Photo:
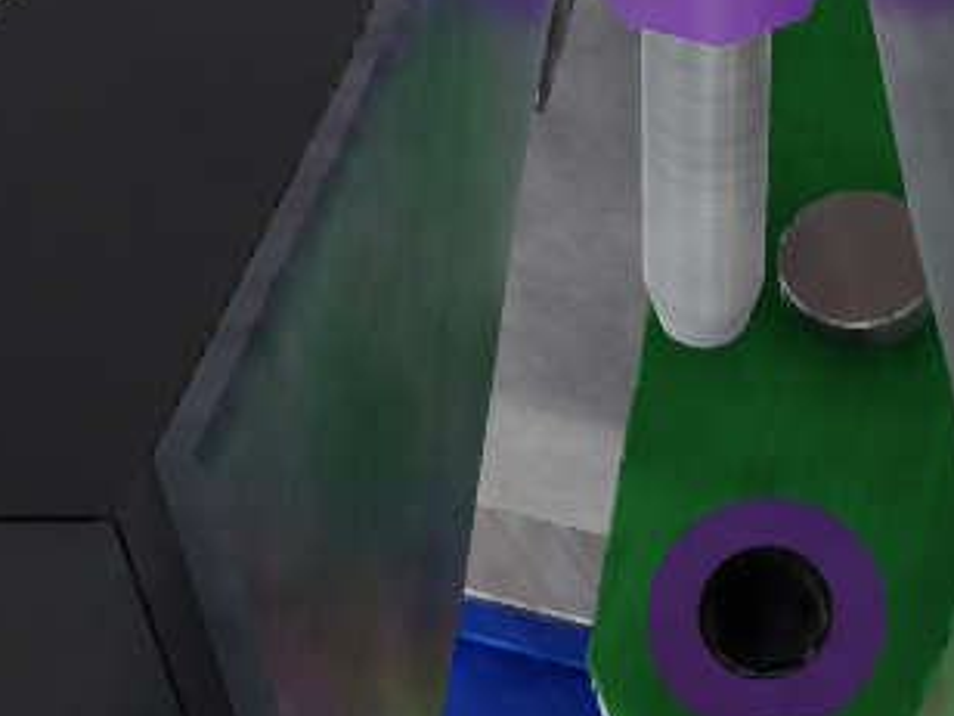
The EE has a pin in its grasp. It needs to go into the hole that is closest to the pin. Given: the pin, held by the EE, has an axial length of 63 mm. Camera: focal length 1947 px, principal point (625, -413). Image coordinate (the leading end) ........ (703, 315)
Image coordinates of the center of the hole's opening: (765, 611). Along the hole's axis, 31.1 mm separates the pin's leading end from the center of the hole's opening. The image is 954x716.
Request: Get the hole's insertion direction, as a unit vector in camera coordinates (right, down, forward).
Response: [0.18, 0.83, 0.53]
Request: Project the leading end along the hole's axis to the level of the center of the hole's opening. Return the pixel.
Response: (766, 575)
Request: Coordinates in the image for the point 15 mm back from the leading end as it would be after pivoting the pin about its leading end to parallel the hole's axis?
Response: (666, 165)
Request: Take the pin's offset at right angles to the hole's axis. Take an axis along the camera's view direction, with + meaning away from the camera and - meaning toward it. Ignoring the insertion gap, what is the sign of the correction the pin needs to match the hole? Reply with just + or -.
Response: -
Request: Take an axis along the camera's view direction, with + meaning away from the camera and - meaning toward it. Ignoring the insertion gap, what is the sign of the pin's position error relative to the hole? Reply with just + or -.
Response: +
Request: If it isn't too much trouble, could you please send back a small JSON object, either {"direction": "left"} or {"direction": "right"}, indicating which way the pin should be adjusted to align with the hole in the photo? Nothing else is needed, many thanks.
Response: {"direction": "left"}
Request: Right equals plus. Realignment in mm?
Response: -0.7 mm
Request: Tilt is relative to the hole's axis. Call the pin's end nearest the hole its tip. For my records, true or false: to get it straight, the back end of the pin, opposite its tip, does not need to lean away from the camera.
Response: True
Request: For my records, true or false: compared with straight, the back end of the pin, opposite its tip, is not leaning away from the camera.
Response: False
